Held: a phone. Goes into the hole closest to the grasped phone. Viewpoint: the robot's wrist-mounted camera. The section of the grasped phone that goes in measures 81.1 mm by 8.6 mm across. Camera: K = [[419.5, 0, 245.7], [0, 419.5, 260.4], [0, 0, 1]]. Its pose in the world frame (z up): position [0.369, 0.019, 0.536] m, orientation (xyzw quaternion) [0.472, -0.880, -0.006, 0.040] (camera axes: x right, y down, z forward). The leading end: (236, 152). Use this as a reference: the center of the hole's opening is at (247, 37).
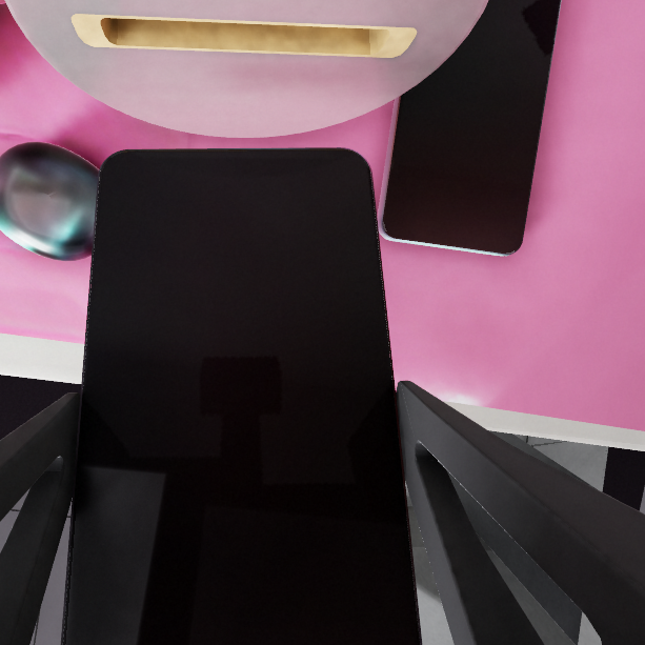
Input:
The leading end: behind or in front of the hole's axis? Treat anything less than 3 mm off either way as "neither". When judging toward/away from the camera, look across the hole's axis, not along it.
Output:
behind
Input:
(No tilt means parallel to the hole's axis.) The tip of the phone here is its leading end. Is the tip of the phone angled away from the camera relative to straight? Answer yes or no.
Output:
yes
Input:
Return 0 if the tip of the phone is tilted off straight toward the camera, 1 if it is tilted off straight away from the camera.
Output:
1
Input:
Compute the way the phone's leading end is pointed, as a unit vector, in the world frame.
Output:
[0.79, -0.53, -0.31]
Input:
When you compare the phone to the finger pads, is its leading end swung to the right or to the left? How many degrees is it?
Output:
left, 1°
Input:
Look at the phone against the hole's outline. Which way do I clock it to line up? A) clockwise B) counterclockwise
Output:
A
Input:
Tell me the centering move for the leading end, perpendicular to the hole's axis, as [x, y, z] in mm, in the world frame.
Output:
[0.2, -3.6, 9.6]
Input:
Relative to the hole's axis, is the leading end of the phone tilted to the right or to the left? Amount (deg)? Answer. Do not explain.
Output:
0°
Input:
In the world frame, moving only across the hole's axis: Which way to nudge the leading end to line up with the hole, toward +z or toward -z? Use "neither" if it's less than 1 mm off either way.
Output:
+z
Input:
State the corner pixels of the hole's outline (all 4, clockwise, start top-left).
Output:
(97, 17), (393, 29), (378, 55), (108, 45)
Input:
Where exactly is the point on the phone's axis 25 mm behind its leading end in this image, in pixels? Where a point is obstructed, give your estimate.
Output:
(237, 229)
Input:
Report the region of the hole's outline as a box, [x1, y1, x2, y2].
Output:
[97, 17, 393, 55]
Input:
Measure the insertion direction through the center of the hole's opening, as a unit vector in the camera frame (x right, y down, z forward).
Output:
[-0.01, -0.98, 0.17]
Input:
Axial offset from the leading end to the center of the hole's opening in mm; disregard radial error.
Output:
31.7 mm
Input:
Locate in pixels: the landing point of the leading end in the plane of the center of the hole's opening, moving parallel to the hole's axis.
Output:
(236, 58)
